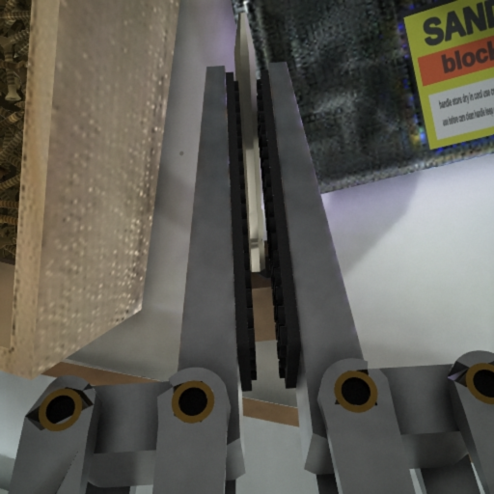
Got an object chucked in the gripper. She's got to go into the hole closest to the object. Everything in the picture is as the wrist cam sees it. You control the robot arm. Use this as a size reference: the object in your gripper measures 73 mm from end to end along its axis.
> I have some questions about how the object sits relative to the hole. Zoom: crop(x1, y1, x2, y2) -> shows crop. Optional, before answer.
crop(190, 150, 330, 290)
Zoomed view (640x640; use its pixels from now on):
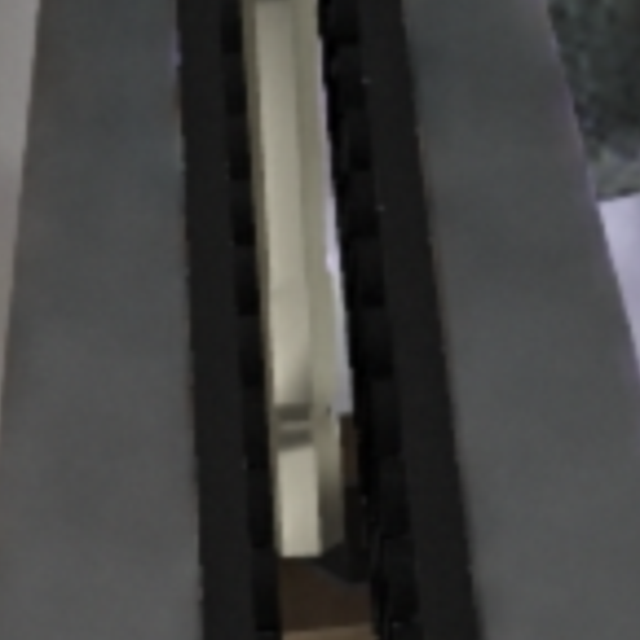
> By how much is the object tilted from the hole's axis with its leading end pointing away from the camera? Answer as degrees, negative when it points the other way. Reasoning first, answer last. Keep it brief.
Leading end at (300, 531)
30 mm back along its center line: (278, 128)
If it were straight, that would be at (245, 192)
The difference has a component of 71.3 px away from the camera
At about 9.97 px/mm, that's 71.3 / 9.97 = 7.2 mm
Its tail end leans asin(7.2 / 30) = 14° that way, so its leading end points towards the camera
So: -14
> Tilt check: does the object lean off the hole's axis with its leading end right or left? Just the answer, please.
left
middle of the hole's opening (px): (372, 531)
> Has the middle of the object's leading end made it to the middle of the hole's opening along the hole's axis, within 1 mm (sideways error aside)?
yes
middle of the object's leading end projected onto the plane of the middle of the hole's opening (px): (301, 540)
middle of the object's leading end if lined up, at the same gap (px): (371, 523)
